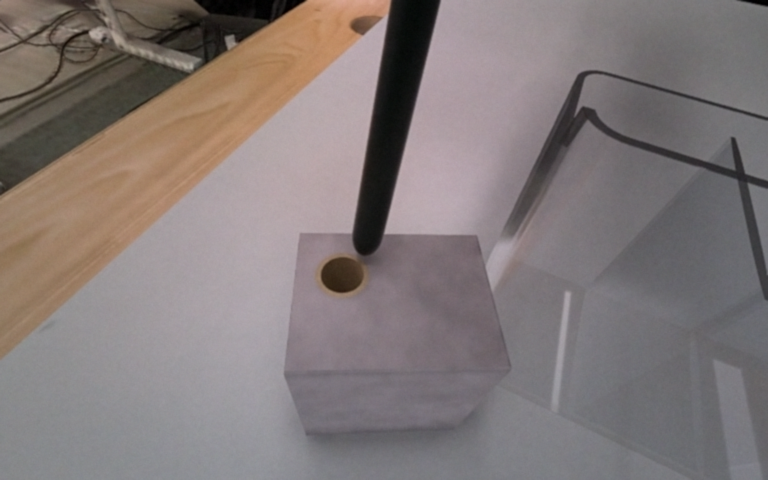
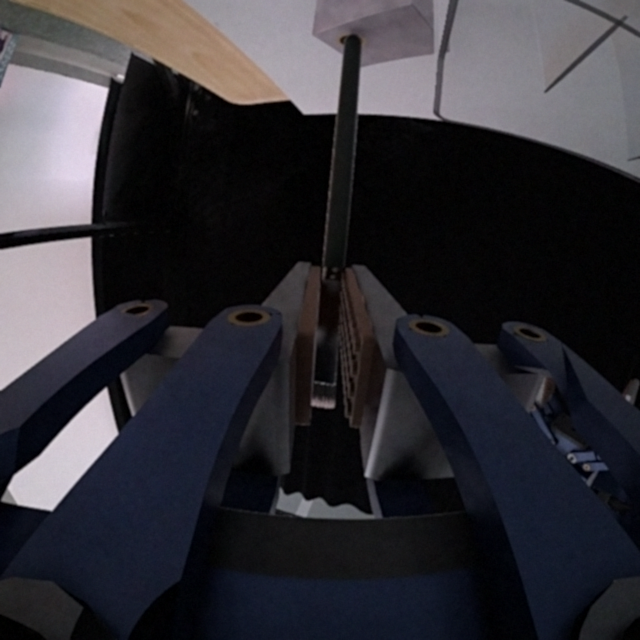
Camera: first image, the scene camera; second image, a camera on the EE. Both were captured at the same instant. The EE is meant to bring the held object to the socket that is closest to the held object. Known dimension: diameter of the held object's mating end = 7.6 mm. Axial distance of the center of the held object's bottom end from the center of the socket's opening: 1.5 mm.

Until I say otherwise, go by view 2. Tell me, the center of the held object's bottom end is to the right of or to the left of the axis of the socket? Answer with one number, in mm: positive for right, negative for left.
0.8
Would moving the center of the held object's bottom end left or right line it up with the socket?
Left
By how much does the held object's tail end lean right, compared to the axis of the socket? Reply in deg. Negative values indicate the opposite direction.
0.0
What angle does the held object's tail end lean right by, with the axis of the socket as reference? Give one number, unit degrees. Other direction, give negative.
0.0
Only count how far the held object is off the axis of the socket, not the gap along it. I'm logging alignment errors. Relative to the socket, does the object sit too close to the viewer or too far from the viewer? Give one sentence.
It sits too close to the viewer.
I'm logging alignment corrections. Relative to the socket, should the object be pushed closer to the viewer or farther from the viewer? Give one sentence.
It should be pushed farther from the viewer.
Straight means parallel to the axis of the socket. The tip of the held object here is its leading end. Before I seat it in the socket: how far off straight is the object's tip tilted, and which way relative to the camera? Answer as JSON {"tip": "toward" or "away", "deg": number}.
{"tip": "away", "deg": 9.5}
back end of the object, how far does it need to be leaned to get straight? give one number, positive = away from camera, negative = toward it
+9.5°
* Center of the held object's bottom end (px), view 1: [364, 253]
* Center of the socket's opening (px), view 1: [342, 274]
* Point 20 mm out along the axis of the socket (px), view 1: [341, 219]
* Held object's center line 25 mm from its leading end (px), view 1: [381, 169]
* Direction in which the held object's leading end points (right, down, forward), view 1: [-0.18, 0.71, 0.68]
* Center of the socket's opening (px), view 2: [351, 41]
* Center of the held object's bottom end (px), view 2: [353, 35]
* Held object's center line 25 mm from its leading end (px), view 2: [350, 76]
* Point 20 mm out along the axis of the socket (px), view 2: [348, 76]
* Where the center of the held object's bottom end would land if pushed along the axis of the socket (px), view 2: [353, 32]
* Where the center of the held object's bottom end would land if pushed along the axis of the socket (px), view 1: [363, 256]
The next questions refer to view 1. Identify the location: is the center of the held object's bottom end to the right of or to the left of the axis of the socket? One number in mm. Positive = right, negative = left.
5.2
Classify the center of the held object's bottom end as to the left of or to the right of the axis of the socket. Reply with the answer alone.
Right
